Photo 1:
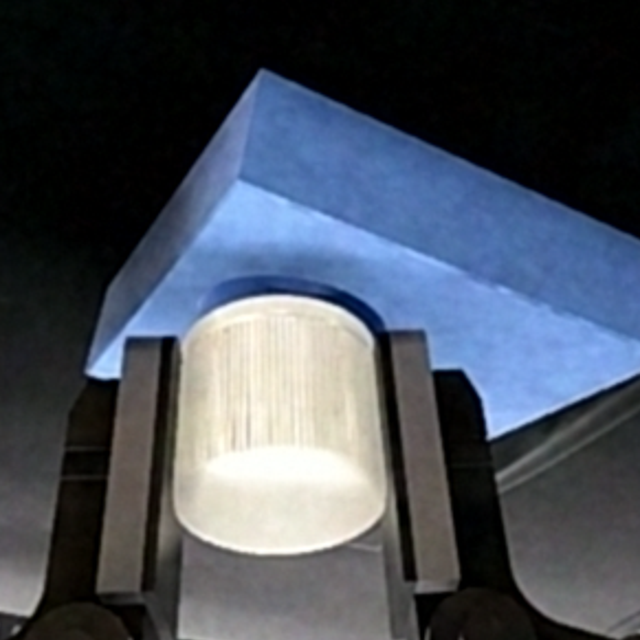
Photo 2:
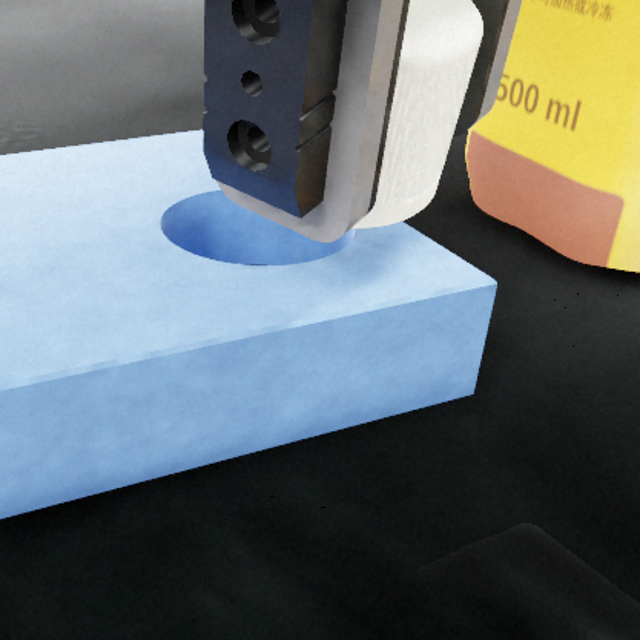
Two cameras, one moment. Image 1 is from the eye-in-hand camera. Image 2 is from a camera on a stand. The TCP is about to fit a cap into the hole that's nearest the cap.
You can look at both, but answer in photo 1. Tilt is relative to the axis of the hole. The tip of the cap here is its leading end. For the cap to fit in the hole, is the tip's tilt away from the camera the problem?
Yes
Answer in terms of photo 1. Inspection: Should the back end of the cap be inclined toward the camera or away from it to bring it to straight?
The back end should be inclined 12.4° away from the camera.
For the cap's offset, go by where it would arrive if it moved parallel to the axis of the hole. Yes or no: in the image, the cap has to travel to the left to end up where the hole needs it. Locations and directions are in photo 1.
No
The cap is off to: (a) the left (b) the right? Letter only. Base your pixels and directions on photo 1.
a
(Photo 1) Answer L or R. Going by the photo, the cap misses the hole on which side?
L
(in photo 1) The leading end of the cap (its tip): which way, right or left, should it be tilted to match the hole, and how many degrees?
Right, 8.8°
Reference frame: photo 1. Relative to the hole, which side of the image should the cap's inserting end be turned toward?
Right
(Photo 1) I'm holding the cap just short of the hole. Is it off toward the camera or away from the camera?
It's off toward the camera.
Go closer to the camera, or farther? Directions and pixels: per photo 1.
Farther.
